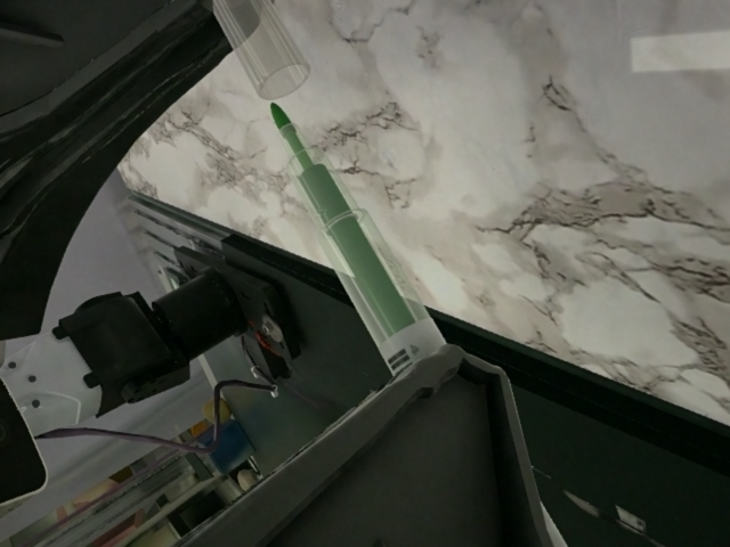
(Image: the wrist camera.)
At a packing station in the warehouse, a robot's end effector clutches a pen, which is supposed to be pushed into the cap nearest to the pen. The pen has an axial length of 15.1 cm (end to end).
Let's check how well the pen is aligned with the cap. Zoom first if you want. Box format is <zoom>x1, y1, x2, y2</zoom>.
<zoom>140, 10, 370, 240</zoom>
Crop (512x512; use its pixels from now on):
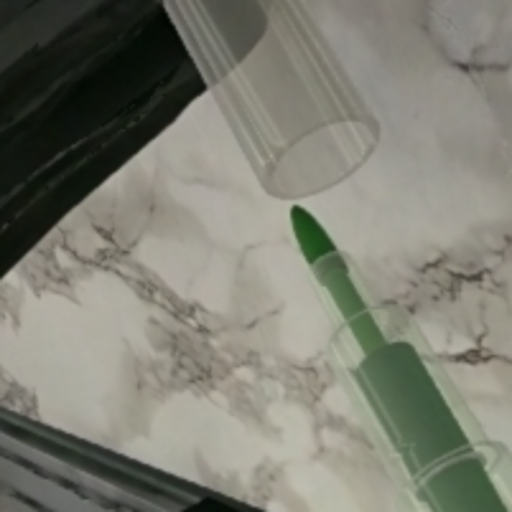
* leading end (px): (293, 205)
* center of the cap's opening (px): (322, 158)
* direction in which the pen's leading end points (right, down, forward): [-0.48, -0.84, 0.26]

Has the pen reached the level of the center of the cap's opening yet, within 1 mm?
yes
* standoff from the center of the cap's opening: 0.6 mm
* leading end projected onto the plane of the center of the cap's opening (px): (289, 199)

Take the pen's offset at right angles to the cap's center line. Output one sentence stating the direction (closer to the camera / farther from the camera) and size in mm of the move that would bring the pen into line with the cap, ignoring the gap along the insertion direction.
Move it 3.2 mm closer to the camera.

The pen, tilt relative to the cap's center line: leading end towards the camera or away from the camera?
away
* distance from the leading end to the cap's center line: 5.1 mm
